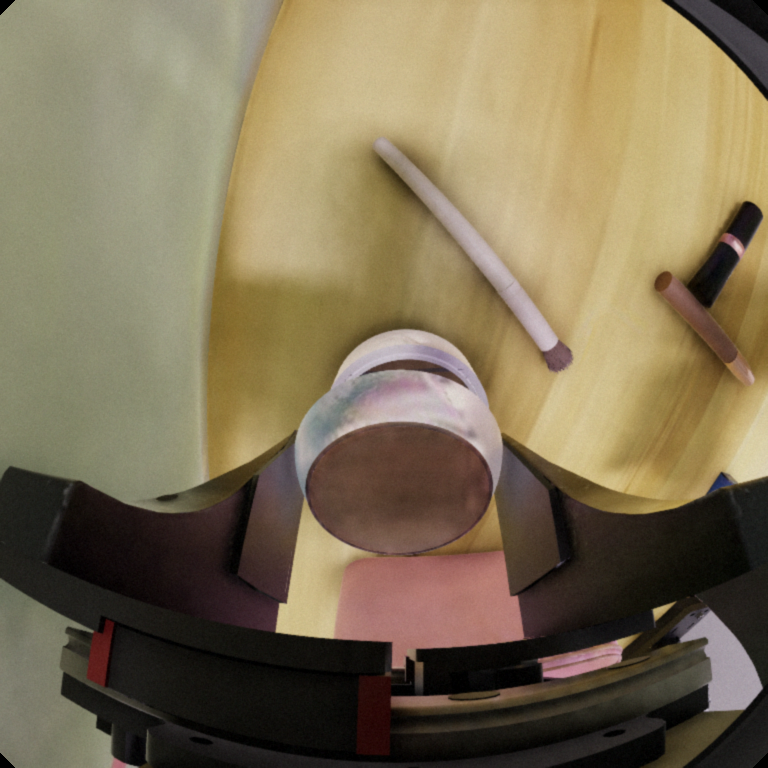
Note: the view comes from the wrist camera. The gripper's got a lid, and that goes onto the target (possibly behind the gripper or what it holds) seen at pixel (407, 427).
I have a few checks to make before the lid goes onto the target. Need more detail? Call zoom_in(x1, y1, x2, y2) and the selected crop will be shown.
zoom_in(260, 290, 650, 680)
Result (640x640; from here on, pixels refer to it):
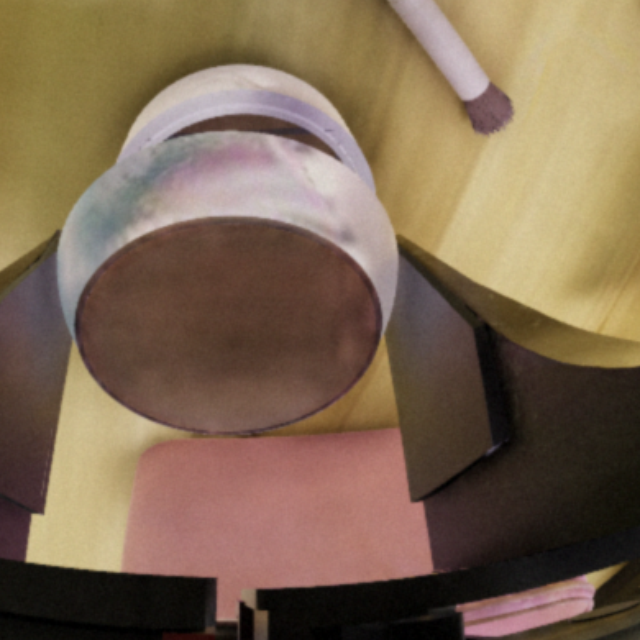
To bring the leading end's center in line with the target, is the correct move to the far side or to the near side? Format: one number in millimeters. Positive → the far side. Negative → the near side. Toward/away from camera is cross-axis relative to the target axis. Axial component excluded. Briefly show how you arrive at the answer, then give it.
Leading end at (227, 287), target at (242, 226)
Gap along the axis ≈ 34.1 mm
Pushed straight on, it lands at (226, 211)
Its miss has a component of 16.0 px to the near side
Scale that way ≈ 3.2 px/mm
Offset = 16.0 / 3.2 = 5.0 mm
Final answer: 5.0
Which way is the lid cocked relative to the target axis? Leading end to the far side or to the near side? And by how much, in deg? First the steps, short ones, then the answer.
Leading end at (227, 287)
10 mm back along its center line: (228, 319)
If it were straight, that would be at (227, 317)
The difference has a component of 2.2 px to the far side
At about 3.7 px/mm, that's 2.2 / 3.7 = 0.6 mm
Its rear end leans asin(0.6 / 10) = 3° that way, so its leading end points to the near side
Final answer: near side, 3°
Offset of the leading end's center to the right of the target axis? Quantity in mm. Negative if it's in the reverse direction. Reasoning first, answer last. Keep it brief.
Leading end at (227, 287), target at (242, 226)
Gap along the axis ≈ 34.1 mm
Pushed straight on, it lands at (226, 211)
Its miss has a component of 14.7 px left
Scale that way ≈ 3.72 px/mm
Offset = 14.7 / 3.72 = 4.0 mm
Final answer: -4.0
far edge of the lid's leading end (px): (231, 397)
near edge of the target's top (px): (238, 105)
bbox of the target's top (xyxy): [116, 106, 365, 322]
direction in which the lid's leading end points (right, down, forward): [0.02, -0.47, 0.88]
